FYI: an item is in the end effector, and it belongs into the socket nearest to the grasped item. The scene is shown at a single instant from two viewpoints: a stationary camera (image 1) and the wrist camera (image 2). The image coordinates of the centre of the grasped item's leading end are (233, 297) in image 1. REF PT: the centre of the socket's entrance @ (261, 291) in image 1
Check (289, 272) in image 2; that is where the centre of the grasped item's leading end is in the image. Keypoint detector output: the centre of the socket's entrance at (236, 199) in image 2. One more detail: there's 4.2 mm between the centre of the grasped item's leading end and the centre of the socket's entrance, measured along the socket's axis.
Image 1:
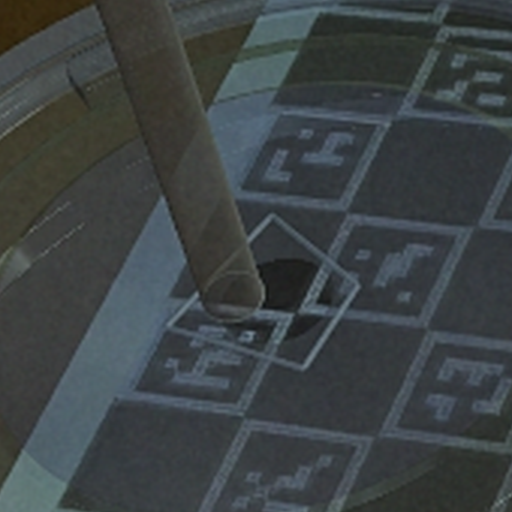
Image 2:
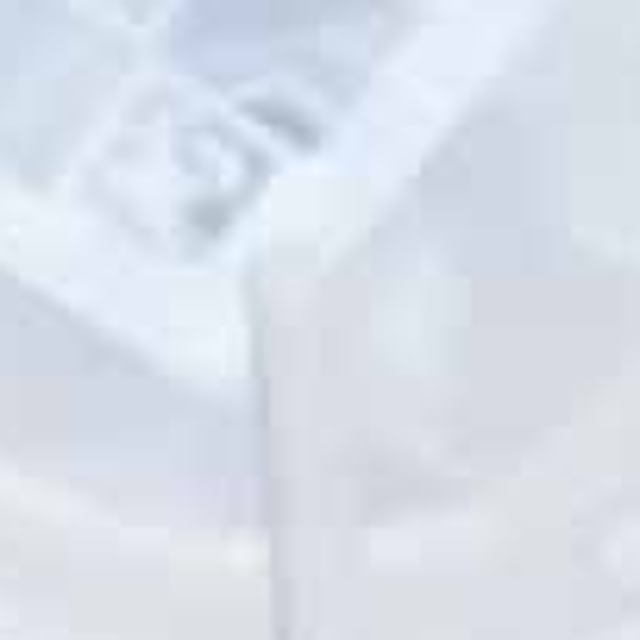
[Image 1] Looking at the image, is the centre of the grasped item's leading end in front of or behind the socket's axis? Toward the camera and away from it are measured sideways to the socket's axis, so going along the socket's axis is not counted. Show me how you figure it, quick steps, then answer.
Image 1: leading end at (233, 297), socket at (261, 291)
Image 2: leading end at (289, 272), socket at (236, 199)
Let g be the gap along the axis, d the offset away from image 1's camera, and s the offset to the right in image 1
s ≈ -2.7 mm
In image 1 it looks 0.2 mm out along the axis: 0.71 g + 0.7 d = 0.2
In image 2 it looks 4.2 mm across the axis (right is positive): -0.99 d - 0.11 s = 4.2
Solving: g = 4.2 mm, d = -3.9 mm
=> in front
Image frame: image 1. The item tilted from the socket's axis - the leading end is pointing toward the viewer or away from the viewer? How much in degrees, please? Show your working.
Leading end at (233, 297)
30 mm back along its center line: (163, 92)
If it were straight, that would be at (155, 62)
The difference has a component of 29.0 px toward the viewer
At about 7.6 px/mm, that's 29.0 / 7.6 = 3.8 mm
Its tail end leans asin(3.8 / 30) = 7° that way, so its leading end points away from the viewer
=> 7 degrees away
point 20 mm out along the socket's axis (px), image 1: (212, 140)
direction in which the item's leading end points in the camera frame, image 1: [0.17, 0.56, 0.81]
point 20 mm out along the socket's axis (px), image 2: (212, 387)
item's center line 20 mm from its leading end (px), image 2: (307, 465)
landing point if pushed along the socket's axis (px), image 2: (294, 234)
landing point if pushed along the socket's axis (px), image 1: (243, 328)
